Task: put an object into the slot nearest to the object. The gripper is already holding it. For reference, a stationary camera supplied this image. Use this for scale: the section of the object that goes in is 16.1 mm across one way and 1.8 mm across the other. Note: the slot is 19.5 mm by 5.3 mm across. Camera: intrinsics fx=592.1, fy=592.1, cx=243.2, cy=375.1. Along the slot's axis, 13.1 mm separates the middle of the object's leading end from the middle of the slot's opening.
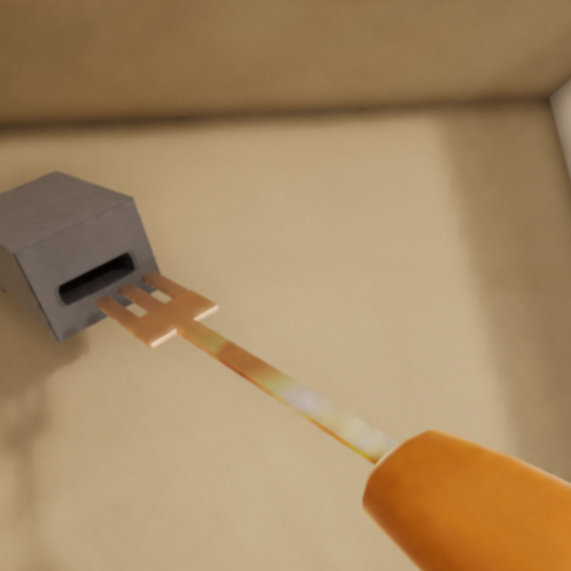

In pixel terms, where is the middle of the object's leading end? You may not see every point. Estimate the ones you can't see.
[123, 287]
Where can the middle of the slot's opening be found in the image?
[97, 279]
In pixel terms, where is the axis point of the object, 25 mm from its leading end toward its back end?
[181, 321]
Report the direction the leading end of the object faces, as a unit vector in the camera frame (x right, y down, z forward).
[-0.58, -0.36, 0.73]
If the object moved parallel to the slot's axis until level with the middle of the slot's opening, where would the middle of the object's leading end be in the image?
[100, 273]
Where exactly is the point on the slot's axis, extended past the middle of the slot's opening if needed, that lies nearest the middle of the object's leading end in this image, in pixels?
[120, 293]
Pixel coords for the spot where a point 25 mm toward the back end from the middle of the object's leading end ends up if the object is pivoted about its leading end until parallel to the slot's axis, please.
[179, 321]
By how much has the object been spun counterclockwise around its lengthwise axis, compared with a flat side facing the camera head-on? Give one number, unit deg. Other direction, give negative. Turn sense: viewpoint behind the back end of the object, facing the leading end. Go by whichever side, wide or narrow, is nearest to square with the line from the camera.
-34
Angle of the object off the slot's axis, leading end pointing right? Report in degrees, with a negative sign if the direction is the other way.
-1
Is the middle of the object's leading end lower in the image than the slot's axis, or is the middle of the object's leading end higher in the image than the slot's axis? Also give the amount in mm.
1.3 mm higher
